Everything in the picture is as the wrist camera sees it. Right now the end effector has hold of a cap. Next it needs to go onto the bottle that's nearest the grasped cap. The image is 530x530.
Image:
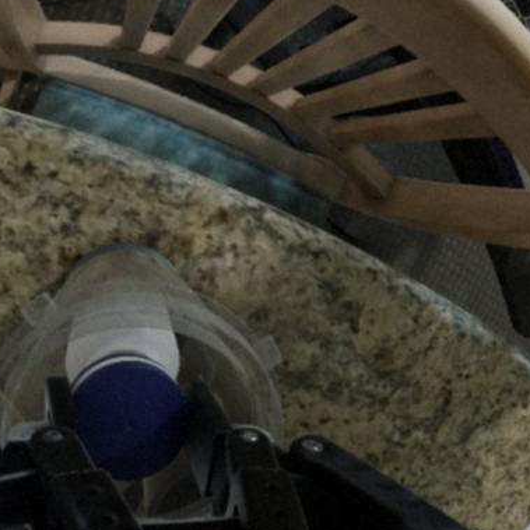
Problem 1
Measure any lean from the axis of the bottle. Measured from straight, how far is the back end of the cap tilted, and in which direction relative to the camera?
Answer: 9°, toward the camera
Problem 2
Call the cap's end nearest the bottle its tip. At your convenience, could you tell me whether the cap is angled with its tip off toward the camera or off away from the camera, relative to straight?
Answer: Away
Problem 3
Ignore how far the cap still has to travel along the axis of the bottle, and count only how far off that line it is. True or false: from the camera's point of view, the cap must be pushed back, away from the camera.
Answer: True
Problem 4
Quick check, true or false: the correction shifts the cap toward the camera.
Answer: False
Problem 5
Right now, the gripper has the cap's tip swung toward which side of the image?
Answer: Left
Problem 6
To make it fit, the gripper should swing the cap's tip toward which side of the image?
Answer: Right
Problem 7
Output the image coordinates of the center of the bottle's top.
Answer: (123, 385)
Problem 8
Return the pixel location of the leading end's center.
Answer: (123, 411)
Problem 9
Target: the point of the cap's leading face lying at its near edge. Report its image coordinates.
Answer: (119, 352)
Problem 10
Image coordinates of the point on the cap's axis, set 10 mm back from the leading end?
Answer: (128, 422)
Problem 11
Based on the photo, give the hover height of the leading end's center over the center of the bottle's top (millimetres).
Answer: 36.1 mm
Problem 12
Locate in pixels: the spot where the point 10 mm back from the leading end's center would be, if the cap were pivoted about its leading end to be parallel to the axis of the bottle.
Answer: (123, 427)
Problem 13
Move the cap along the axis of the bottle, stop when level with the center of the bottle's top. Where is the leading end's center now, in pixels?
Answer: (121, 365)
